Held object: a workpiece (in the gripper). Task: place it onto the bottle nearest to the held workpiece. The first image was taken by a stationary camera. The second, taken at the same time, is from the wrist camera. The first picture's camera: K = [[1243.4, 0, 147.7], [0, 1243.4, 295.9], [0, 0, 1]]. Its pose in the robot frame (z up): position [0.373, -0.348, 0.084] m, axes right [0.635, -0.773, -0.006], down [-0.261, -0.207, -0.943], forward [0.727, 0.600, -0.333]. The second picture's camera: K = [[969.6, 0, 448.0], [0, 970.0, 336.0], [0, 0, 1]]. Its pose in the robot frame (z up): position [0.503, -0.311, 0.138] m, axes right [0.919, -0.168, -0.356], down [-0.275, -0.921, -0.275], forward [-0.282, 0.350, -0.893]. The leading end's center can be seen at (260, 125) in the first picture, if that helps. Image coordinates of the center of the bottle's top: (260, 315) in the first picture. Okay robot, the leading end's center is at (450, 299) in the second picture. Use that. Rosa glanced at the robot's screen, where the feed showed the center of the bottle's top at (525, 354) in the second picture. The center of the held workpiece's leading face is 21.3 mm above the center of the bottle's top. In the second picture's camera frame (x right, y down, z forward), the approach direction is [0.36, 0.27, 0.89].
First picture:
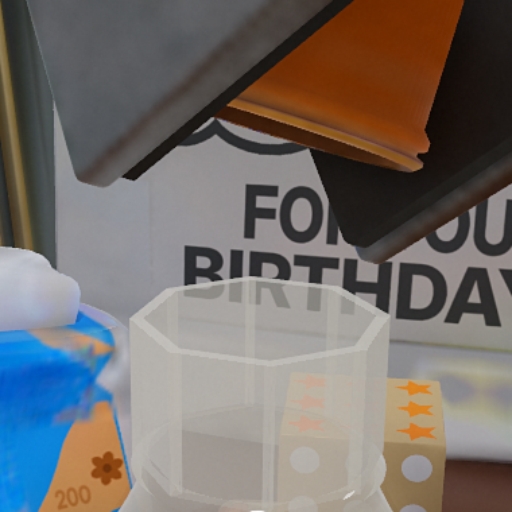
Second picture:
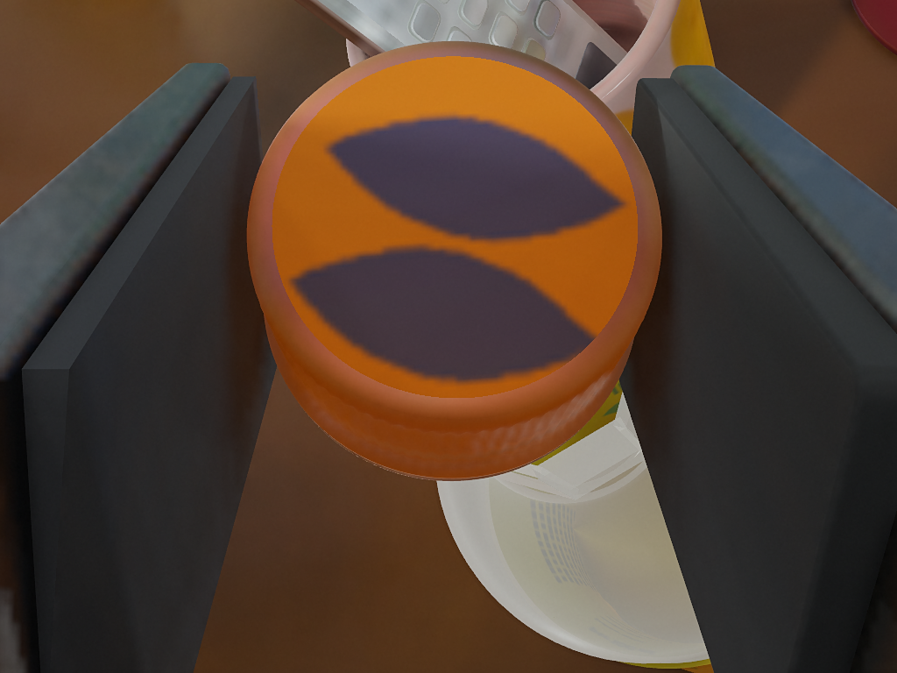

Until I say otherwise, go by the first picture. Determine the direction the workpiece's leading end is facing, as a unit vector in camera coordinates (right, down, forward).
[-0.30, 0.95, 0.11]
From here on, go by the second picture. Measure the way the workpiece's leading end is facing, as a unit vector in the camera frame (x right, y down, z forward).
[-0.02, 0.26, 0.96]
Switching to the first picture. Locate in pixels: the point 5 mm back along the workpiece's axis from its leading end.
(275, 78)
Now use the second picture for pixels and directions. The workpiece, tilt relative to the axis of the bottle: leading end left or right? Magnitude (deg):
left, 22°
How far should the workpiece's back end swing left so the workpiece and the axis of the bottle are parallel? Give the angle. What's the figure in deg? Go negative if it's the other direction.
22
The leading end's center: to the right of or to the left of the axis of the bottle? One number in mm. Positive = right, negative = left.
-1.0
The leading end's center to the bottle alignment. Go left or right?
right
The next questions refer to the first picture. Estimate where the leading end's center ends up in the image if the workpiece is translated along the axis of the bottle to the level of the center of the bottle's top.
(256, 318)
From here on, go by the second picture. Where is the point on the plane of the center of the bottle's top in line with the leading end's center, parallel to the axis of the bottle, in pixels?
(517, 358)
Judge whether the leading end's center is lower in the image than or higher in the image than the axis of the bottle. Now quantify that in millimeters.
lower, 0.4 mm
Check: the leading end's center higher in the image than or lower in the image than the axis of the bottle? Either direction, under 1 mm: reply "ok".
ok
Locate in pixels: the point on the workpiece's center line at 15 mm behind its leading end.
(454, 242)
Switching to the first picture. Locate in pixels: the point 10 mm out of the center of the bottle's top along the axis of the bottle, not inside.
(262, 228)
